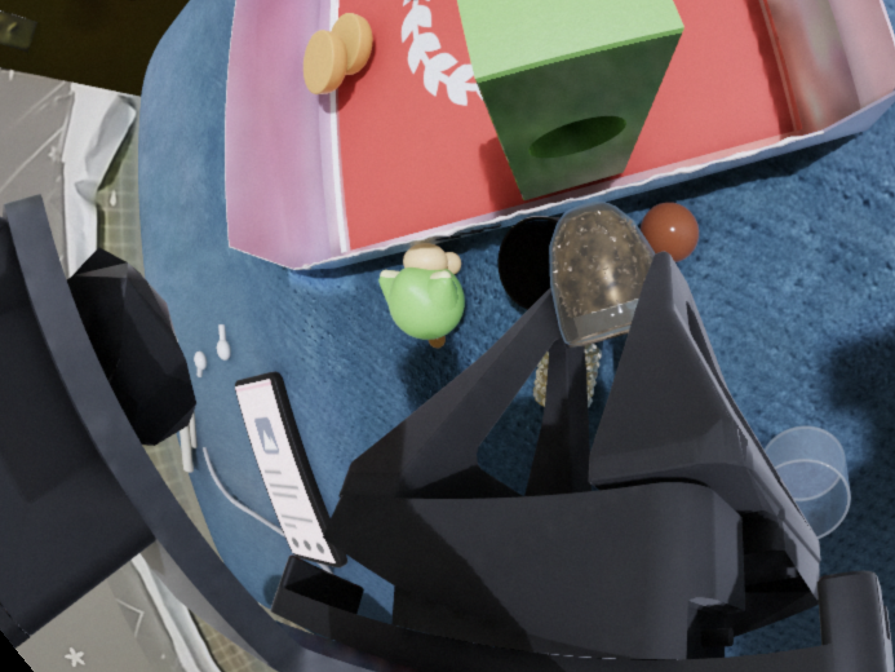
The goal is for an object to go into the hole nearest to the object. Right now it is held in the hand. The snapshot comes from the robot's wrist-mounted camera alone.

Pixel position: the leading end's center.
[584, 208]
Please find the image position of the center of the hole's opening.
[577, 138]
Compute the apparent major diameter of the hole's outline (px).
102 px
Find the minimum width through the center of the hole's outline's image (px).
31 px
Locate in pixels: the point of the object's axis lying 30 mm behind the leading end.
[616, 314]
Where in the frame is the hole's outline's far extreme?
[581, 151]
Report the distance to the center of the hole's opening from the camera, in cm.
15.5 cm
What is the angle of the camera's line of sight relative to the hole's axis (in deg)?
73°
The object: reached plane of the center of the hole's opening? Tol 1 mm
no
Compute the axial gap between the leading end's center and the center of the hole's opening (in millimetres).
23 mm
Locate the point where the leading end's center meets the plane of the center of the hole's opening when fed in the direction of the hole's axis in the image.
[561, 131]
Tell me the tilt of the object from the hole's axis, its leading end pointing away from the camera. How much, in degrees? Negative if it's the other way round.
+1
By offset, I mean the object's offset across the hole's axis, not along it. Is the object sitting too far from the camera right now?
No
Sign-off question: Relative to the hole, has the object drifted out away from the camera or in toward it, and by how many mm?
In toward the camera, 10 mm
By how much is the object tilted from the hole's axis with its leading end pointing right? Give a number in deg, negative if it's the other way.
0
